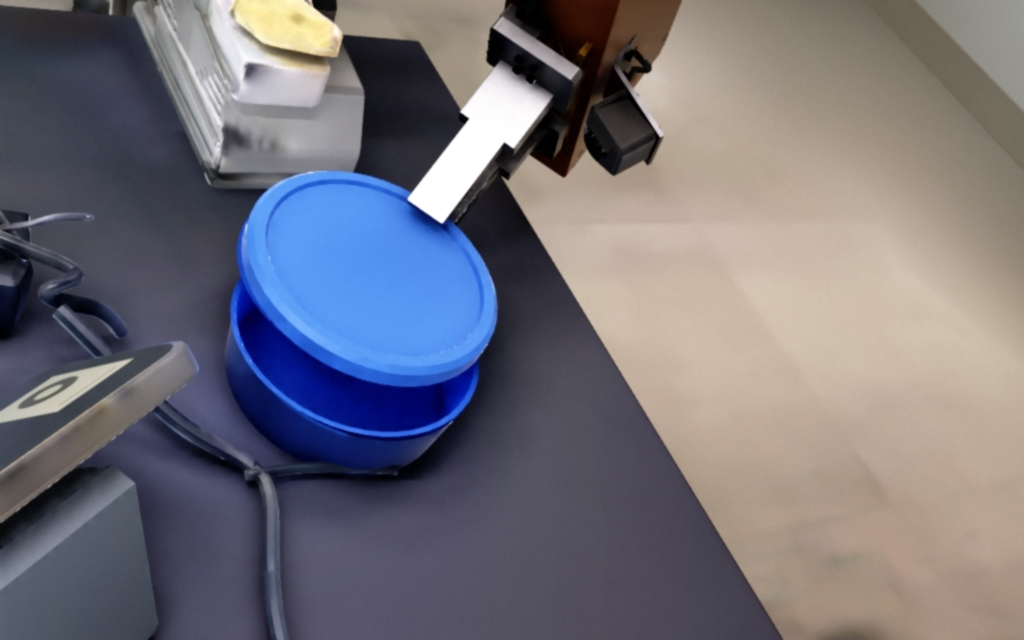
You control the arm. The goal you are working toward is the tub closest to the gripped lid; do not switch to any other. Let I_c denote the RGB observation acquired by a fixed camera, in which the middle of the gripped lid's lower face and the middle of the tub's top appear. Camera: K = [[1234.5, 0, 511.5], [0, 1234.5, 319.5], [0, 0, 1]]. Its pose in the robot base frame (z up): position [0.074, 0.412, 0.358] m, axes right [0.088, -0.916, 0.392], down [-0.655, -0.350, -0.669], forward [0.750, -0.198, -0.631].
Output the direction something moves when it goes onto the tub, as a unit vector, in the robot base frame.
[0.00, 0.00, -1.00]
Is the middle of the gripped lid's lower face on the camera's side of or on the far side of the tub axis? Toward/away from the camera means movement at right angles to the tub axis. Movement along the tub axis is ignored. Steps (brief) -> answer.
Leading end at (369, 279), tub at (358, 333)
Gap along the axis ≈ 7.1 mm
Pushed straight on, it lands at (363, 293)
Its miss has a component of 38.5 px away from the camera
Scale that way ≈ 1.89 px/mm
Offset = 38.5 / 1.89 = 20.4 mm
=> far side
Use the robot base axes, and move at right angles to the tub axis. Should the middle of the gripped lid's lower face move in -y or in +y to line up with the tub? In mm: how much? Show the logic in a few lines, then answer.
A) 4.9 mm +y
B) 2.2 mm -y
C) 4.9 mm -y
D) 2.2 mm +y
Move right ≈ 4.5 mm, along [-0.11, -0.99, 0.00]
Move away from the camera ≈ -20.4 mm, along [0.99, -0.11, 0.00]
y: 4.5 × -0.99 + -20.4 × -0.11 = -2.2 mm
=> B
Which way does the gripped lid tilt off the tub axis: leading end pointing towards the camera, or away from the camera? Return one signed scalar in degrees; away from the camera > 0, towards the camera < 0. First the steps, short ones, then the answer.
If it were straight, the gripped lid would be seen about 49° from end-on
It's seen about 50° from end-on
Its rear end leans 50 - 49 = 1° away from the camera, so its leading end points towards the camera
=> -1
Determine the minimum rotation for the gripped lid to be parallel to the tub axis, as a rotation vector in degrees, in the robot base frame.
[0, 0, 0]
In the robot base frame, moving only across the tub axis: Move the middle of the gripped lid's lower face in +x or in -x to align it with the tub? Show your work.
Move right ≈ 4.5 mm, along [-0.11, -0.99, 0.00]
Move away from the camera ≈ -20.4 mm, along [0.99, -0.11, 0.00]
x: 4.5 × -0.11 + -20.4 × 0.99 = -20.7 mm
=> -x
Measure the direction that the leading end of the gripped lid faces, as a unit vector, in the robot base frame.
[0.00, 0.00, -1.00]
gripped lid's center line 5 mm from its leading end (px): (374, 269)
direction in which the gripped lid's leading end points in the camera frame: [-0.40, 0.67, 0.63]
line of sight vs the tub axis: 47 deg
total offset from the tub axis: 20.9 mm
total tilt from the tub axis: 0 deg
